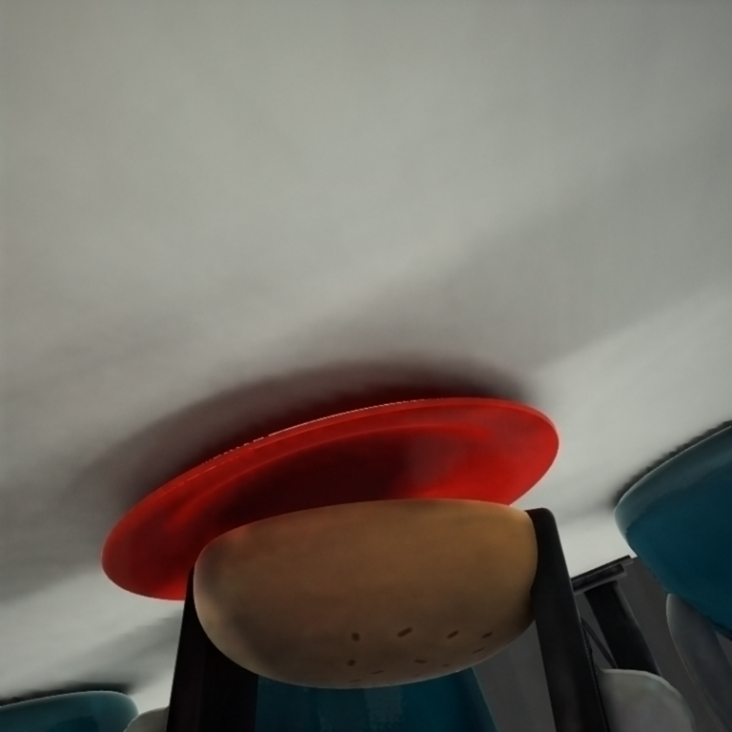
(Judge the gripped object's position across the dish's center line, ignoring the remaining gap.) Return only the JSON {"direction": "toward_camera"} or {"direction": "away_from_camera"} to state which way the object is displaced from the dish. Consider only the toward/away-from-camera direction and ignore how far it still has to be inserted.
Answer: {"direction": "toward_camera"}

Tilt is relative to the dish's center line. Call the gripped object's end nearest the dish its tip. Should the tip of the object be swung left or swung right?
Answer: It should be swung left.

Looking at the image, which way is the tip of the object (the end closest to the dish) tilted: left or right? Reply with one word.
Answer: right

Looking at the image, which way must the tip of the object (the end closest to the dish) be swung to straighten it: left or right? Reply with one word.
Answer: left

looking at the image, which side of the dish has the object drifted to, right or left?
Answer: right
